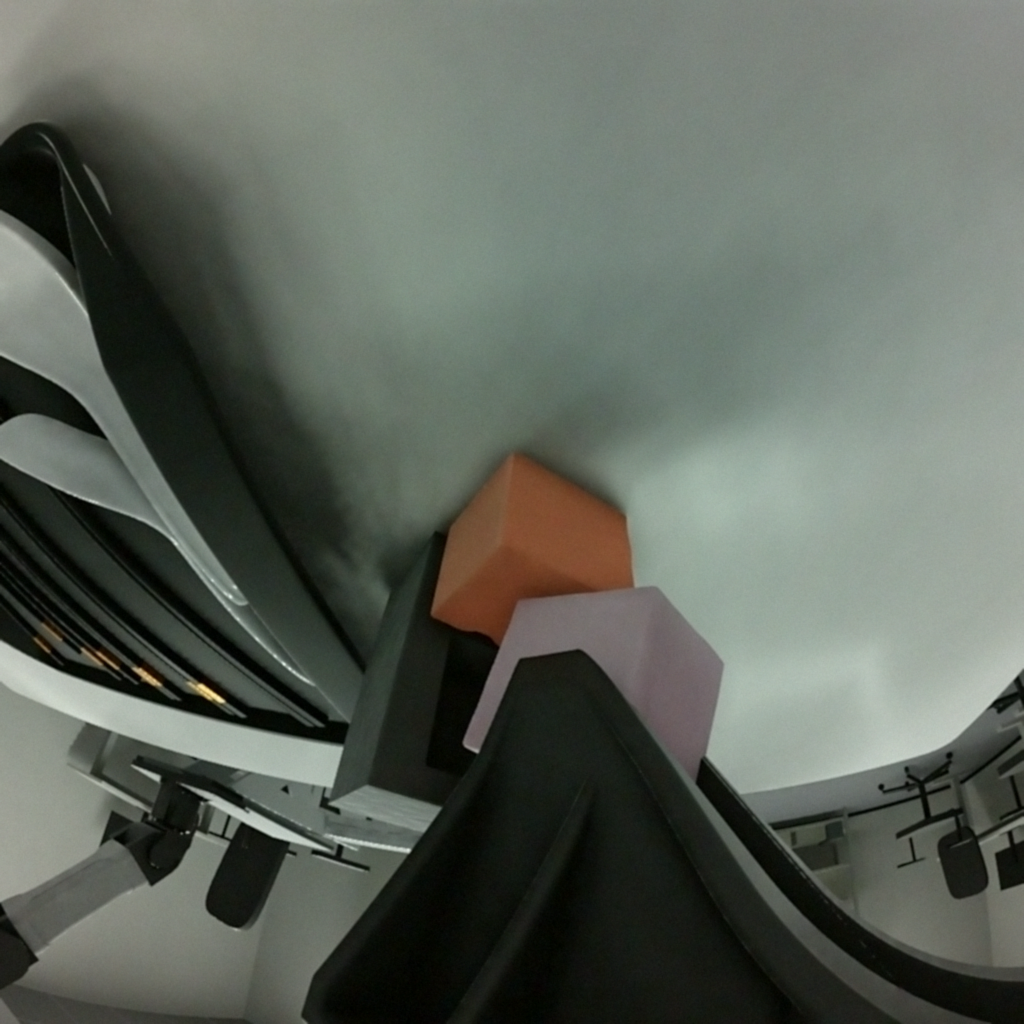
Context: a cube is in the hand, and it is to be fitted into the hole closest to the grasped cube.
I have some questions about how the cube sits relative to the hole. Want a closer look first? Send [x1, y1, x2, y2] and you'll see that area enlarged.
[330, 510, 710, 890]
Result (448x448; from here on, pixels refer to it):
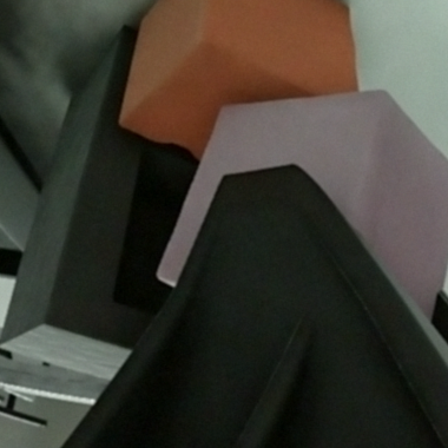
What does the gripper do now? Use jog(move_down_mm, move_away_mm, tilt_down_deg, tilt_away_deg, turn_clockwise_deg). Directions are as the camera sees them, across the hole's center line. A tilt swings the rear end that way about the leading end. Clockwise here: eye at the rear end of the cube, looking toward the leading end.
jog(-0.5, 0.0, -26, -1, -3)
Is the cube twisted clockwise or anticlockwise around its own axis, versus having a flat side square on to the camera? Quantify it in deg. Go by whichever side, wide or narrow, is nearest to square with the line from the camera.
clockwise, 18 degrees
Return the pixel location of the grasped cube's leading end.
(249, 225)
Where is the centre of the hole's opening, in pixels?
(208, 245)
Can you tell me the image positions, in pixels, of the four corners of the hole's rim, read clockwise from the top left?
(143, 143), (283, 198), (275, 344), (111, 301)
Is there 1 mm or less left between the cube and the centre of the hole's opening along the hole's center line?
no
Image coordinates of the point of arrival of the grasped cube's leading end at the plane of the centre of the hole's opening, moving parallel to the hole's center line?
(209, 247)
